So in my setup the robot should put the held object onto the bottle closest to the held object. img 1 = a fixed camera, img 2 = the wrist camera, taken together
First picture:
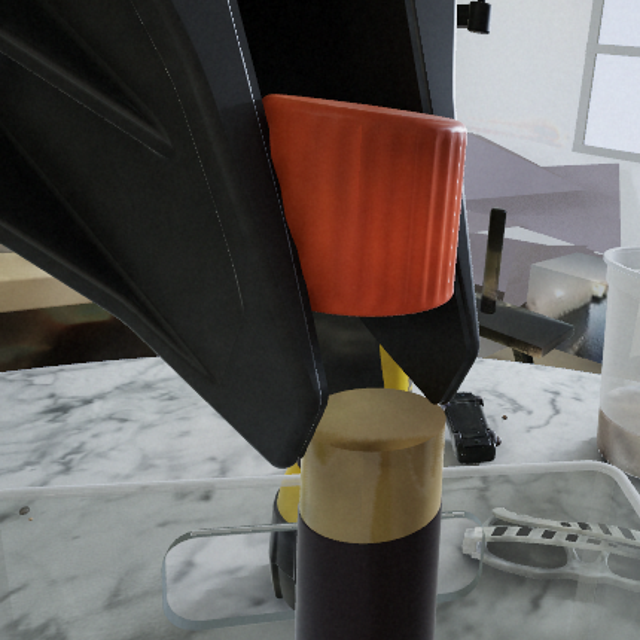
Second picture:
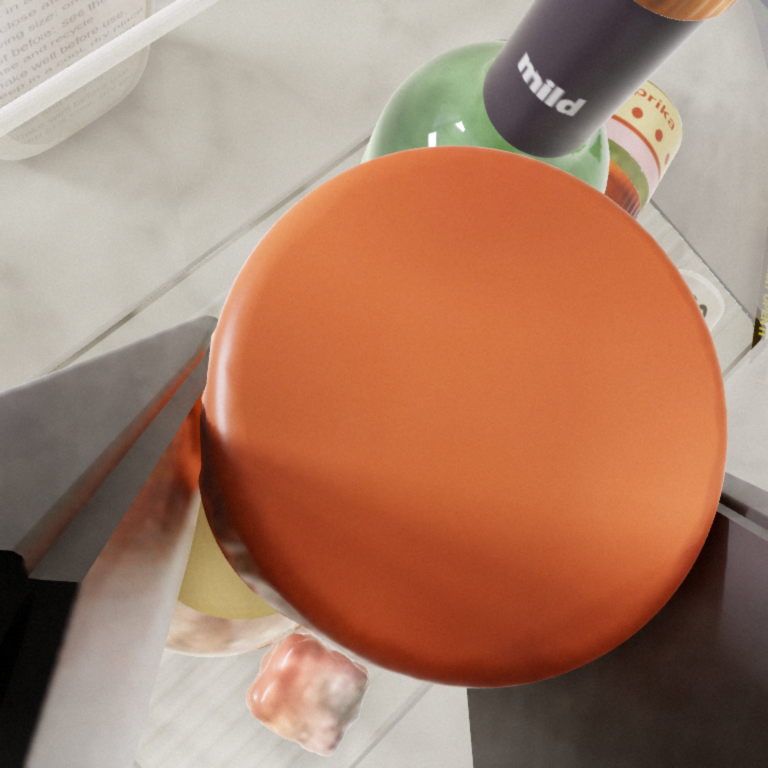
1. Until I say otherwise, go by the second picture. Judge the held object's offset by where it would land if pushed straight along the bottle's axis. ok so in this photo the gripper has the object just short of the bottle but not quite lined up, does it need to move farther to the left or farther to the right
farther to the left
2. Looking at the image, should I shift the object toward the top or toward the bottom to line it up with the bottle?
Shift it toward the bottom of the image.
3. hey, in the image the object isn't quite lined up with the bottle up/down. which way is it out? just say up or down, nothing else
up
